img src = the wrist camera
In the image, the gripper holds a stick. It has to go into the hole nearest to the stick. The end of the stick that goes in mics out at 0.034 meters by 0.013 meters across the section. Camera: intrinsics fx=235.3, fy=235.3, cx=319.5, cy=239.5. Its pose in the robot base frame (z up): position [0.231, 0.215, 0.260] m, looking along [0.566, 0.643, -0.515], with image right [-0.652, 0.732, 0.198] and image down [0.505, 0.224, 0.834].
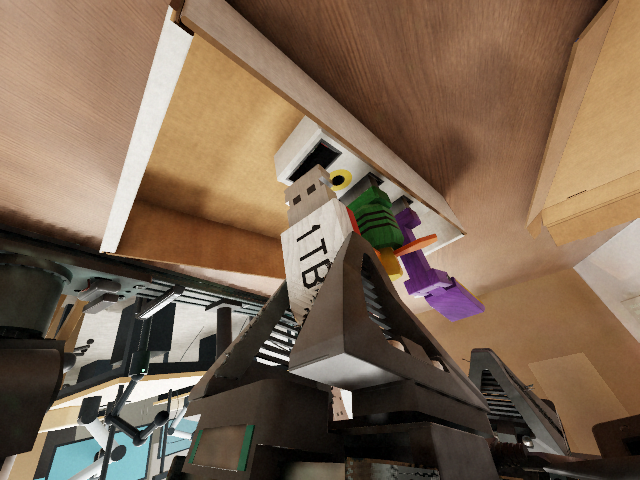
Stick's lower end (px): (305, 180)
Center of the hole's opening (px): (313, 166)
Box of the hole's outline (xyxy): [288, 141, 339, 187]
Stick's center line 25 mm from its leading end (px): (311, 206)
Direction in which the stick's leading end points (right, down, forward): [-0.19, -0.83, 0.52]
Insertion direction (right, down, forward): [-0.20, -0.83, 0.52]
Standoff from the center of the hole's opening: 12 mm
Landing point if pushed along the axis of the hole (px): (303, 169)
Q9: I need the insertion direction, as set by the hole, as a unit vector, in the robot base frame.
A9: [0.00, 0.00, -1.00]
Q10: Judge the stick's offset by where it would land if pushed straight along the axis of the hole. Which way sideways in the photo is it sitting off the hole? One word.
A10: left
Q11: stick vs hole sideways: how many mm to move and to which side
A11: 8 mm, right
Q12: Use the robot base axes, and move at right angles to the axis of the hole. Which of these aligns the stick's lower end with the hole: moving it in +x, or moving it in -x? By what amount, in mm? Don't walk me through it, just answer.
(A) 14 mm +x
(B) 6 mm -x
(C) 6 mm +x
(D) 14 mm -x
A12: B
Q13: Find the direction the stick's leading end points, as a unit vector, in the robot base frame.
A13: [0.00, 0.01, -1.00]
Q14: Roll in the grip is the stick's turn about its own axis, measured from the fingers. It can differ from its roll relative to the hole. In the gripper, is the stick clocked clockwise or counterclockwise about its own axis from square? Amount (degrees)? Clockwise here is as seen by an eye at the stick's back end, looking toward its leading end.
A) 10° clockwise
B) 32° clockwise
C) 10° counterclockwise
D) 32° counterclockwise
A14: A
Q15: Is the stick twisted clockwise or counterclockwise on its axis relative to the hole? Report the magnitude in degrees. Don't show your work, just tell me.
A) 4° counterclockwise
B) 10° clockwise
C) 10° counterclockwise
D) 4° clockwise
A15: B
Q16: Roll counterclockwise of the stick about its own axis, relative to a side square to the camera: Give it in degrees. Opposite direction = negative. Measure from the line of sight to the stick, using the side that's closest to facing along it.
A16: +31
